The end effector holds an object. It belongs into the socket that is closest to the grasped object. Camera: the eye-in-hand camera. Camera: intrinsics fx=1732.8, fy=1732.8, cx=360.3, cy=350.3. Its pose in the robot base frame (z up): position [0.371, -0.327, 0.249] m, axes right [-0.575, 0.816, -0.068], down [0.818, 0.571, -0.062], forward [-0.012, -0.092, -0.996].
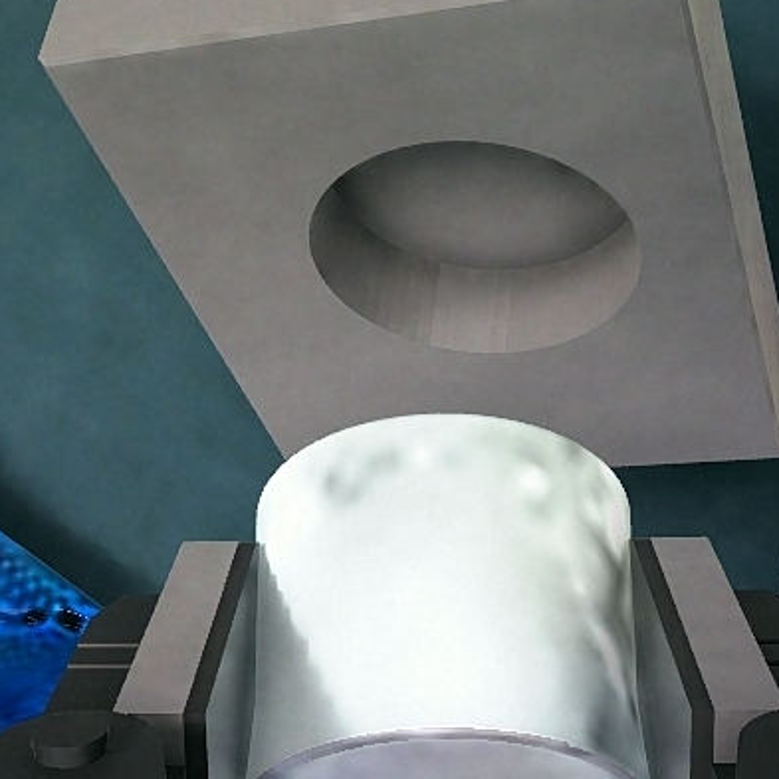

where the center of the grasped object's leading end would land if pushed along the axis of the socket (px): (477, 219)
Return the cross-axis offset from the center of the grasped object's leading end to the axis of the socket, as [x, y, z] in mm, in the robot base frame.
[2.9, 1.4, -5.1]
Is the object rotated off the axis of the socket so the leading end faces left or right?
left
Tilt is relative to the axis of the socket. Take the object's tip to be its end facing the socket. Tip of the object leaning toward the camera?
No
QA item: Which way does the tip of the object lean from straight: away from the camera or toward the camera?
The tip leans 2° away from the camera.
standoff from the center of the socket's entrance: 36.5 mm
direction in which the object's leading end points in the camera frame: [0.02, -0.79, 0.61]
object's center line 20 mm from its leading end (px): (445, 715)
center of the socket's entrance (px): (473, 255)
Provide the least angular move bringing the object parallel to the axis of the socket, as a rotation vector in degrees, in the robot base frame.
[2, 3, -5]
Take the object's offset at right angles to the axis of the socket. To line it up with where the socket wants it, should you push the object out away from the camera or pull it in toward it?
Push out
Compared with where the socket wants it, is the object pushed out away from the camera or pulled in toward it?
Pulled in
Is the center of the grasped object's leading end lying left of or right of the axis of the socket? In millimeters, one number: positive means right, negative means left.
0.0
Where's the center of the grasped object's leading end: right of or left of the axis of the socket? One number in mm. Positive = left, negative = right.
0.0
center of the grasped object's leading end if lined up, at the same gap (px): (438, 549)
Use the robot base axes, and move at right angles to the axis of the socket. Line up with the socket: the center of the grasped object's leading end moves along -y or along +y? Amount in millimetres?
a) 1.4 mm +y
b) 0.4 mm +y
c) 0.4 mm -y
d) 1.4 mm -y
a
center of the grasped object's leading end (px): (442, 517)
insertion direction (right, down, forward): [0.13, -0.81, 0.58]
